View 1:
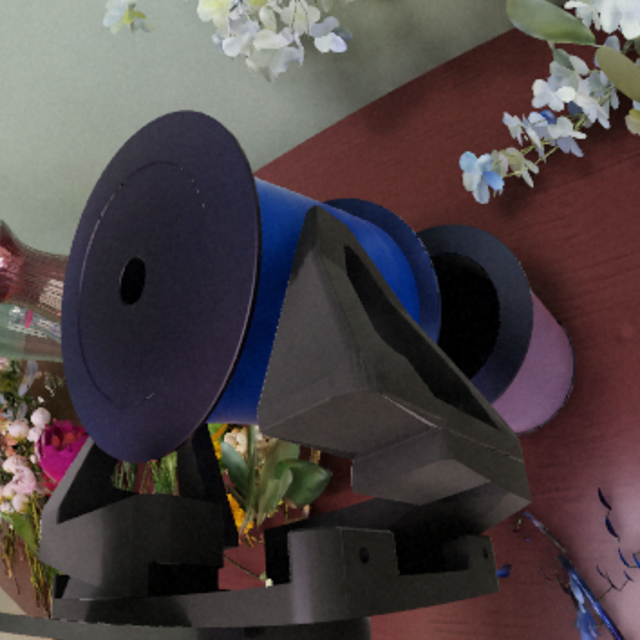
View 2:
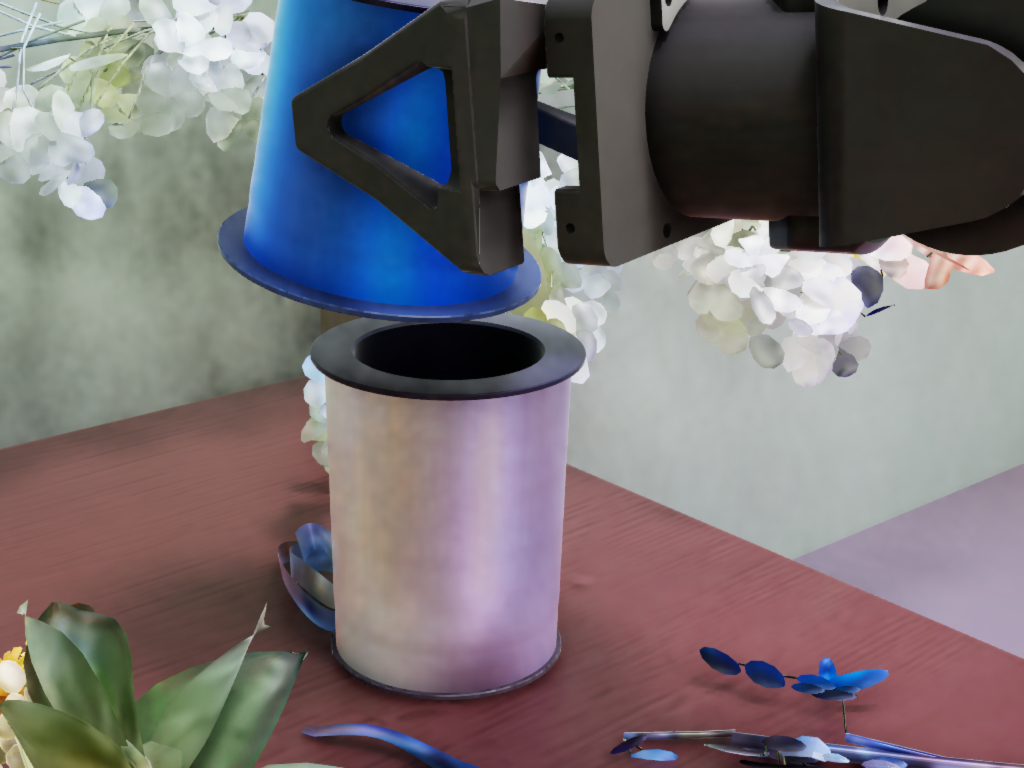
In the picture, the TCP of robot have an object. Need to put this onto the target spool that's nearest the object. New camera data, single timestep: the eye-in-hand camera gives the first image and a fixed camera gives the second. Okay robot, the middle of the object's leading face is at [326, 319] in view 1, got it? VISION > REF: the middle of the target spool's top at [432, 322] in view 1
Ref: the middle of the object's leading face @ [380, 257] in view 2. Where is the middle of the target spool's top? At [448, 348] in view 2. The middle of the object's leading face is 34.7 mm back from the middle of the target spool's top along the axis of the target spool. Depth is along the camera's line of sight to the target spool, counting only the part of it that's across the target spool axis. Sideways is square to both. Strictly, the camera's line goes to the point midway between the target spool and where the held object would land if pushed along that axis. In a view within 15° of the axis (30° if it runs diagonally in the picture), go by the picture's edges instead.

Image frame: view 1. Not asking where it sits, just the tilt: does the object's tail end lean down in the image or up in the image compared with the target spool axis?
Down

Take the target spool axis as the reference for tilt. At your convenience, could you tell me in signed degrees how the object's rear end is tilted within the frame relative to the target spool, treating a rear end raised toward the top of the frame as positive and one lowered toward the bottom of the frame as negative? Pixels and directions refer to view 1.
-6°

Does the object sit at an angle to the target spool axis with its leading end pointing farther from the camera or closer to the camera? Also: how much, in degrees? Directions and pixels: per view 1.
Farther, 7 degrees

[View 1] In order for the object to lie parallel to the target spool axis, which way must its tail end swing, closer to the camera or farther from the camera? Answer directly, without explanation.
Farther

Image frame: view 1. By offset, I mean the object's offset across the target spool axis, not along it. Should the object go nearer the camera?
Yes

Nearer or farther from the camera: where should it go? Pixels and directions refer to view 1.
nearer

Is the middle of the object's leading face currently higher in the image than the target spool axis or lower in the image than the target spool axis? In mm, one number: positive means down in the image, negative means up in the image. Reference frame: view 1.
16.8
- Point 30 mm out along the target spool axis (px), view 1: [392, 300]
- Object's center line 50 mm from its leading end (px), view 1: [230, 300]
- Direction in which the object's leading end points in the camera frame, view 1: [0.73, 0.11, 0.67]
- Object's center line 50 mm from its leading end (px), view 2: [402, 94]
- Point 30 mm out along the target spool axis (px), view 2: [449, 256]
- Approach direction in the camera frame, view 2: [-0.02, 0.94, 0.33]
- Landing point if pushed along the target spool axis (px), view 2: [381, 367]
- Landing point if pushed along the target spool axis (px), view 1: [377, 340]

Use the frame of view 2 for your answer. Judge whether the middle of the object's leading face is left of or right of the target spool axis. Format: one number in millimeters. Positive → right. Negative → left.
-20.7

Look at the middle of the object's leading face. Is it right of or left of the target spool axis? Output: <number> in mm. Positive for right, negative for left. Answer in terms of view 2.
-20.7
